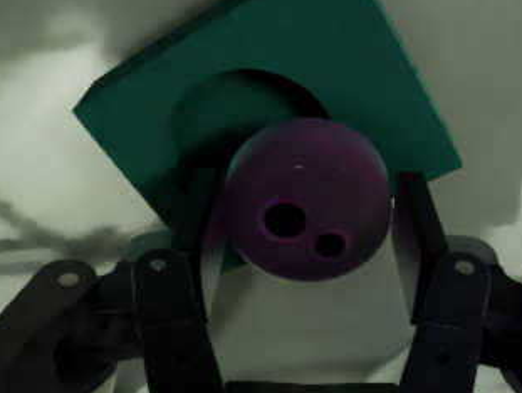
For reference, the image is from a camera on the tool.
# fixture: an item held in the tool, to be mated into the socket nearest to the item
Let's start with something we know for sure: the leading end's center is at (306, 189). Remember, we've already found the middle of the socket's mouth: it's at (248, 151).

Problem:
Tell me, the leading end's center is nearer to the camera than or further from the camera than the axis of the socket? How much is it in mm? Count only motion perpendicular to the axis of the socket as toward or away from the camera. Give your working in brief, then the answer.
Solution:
Leading end at (306, 189), socket at (248, 151)
Gap along the axis ≈ 9.1 mm
Pushed straight in, it lands at (307, 171)
Its miss has a component of 12.8 px further from the camera
Scale that way ≈ 2.97 px/mm
Offset = 12.8 / 2.97 = 4.3 mm
Final answer: 4.3 mm further

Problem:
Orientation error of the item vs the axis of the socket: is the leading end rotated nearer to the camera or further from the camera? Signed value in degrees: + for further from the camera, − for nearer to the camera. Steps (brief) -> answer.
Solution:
If it were straight, the item would be seen about 34° from end-on
It's seen about 33° from end-on
Its rear end leans 34 - 33 = 1° nearer to the camera, so its leading end points further from the camera
Final answer: 1

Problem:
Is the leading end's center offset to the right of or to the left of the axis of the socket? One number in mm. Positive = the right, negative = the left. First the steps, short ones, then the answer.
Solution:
Leading end at (306, 189), socket at (248, 151)
Gap along the axis ≈ 9.1 mm
Pushed straight in, it lands at (307, 171)
Its miss has a component of 60.6 px to the right
Scale that way ≈ 3.5 px/mm
Offset = 60.6 / 3.5 = 17.3 mm
Final answer: 17.3
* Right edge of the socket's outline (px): (338, 162)
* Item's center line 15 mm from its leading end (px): (306, 221)
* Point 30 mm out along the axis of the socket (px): (236, 214)
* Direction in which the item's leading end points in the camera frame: [0.05, -0.52, 0.85]
